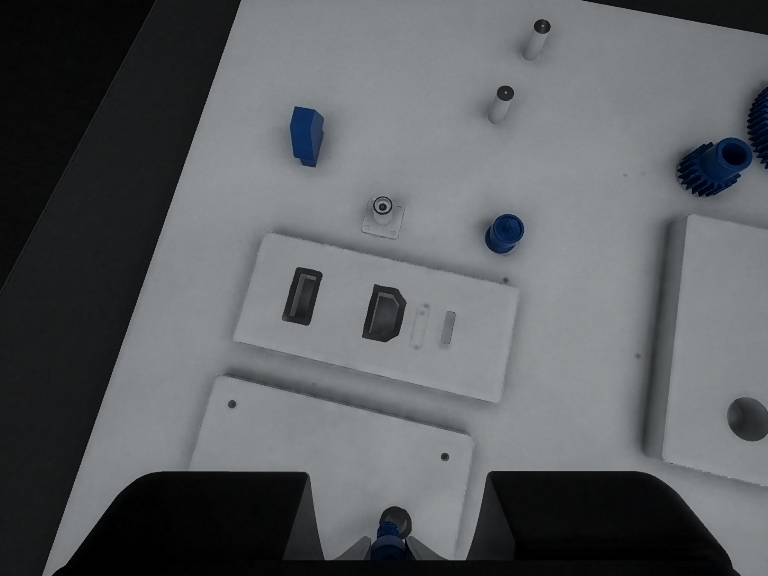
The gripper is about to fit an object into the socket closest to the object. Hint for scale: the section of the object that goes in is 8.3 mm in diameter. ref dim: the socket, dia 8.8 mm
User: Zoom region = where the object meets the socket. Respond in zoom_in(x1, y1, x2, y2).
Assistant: zoom_in(340, 476, 440, 576)
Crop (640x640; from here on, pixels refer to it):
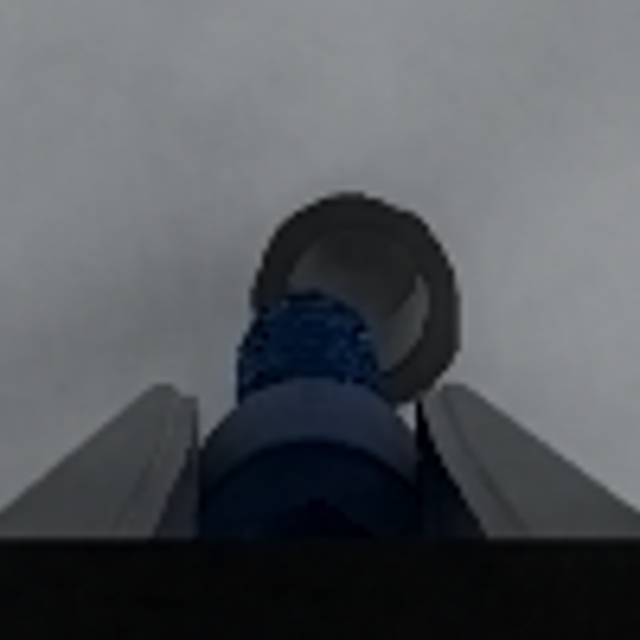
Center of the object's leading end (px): [307, 364]
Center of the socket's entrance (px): [356, 306]
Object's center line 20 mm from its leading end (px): [312, 508]
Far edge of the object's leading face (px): [309, 442]
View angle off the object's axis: 19°
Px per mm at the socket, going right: 16.2
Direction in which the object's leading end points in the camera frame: [0.00, 0.19, 0.98]
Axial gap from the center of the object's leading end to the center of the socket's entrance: 10 mm
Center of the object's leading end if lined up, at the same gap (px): [358, 363]
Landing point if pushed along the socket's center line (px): [307, 306]

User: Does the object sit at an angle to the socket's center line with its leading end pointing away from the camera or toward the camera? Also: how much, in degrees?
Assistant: Toward, 1°

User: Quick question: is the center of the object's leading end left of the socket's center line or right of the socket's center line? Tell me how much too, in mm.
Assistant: Left, 3 mm

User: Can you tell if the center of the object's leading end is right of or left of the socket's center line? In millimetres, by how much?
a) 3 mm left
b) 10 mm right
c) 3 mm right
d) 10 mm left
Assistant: a
